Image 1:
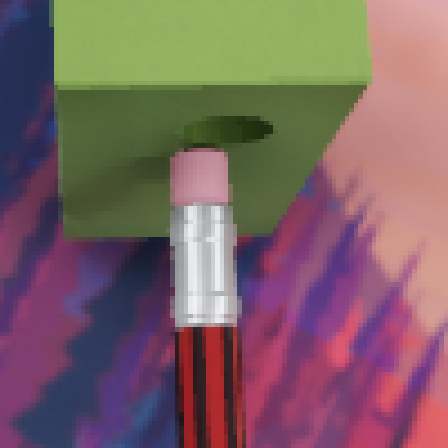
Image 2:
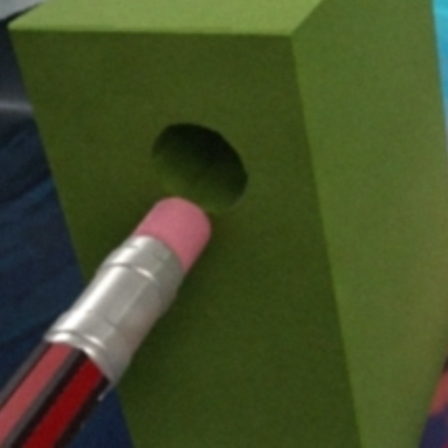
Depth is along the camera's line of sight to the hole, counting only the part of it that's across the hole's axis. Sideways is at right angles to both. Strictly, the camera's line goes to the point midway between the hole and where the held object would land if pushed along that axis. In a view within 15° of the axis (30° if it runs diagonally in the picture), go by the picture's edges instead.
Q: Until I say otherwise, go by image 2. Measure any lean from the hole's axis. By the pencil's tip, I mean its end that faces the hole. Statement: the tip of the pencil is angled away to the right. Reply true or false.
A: false
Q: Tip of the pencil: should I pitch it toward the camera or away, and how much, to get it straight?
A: Away, 2°
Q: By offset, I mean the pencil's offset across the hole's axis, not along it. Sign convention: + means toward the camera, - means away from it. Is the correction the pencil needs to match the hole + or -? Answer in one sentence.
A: The correction is +.
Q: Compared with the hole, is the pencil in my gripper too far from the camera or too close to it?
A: It's too far from the camera.
